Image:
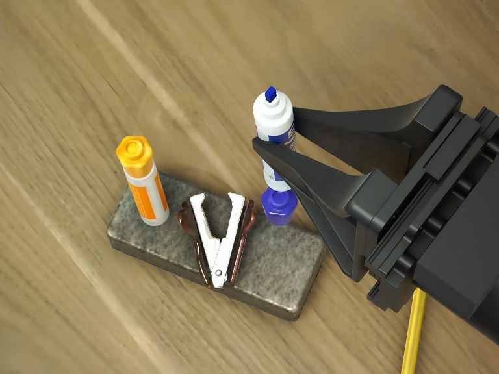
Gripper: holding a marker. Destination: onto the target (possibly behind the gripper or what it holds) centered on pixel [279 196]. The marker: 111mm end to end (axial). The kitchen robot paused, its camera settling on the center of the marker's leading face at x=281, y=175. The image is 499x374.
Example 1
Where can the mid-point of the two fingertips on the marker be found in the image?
x=265, y=127

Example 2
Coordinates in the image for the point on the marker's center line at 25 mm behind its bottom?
x=279, y=158

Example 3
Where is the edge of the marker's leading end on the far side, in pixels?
x=280, y=158

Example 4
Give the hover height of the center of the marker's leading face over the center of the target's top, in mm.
32.0

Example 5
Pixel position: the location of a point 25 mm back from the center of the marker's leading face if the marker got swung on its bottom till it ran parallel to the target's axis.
x=280, y=159

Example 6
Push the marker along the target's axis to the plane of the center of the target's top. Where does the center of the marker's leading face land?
x=283, y=194

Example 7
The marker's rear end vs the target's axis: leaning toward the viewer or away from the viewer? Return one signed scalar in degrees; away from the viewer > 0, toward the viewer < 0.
0.9

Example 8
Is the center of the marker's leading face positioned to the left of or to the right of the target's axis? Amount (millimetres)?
2.2 mm right
